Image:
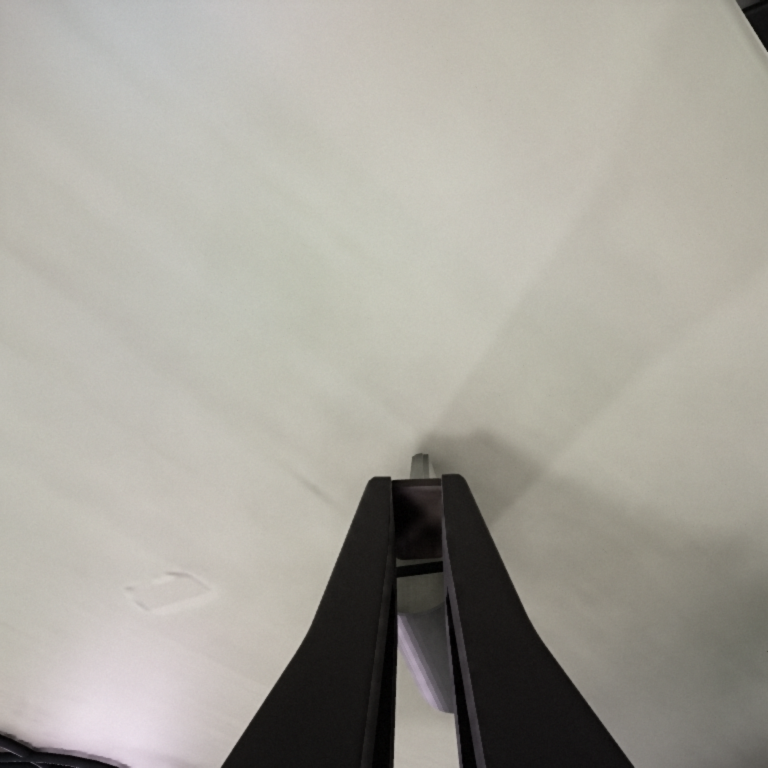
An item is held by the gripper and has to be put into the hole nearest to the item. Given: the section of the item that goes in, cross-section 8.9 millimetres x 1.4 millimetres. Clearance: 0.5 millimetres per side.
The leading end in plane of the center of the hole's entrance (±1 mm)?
No
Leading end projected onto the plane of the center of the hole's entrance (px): (425, 569)
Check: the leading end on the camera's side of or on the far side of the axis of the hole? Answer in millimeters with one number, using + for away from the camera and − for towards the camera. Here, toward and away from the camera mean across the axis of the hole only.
-0.7
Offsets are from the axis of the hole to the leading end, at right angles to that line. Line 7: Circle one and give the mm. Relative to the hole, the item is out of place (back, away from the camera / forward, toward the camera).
Forward, toward the camera, 0.7 mm
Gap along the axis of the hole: 3.7 mm
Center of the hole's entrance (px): (415, 569)
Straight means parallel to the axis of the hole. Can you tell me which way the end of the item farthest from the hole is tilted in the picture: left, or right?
Right
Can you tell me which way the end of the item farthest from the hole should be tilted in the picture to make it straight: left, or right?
Left
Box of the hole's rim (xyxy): [388, 560, 443, 578]
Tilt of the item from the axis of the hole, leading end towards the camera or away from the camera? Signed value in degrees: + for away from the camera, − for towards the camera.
9
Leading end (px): (420, 556)
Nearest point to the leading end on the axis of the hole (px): (410, 556)
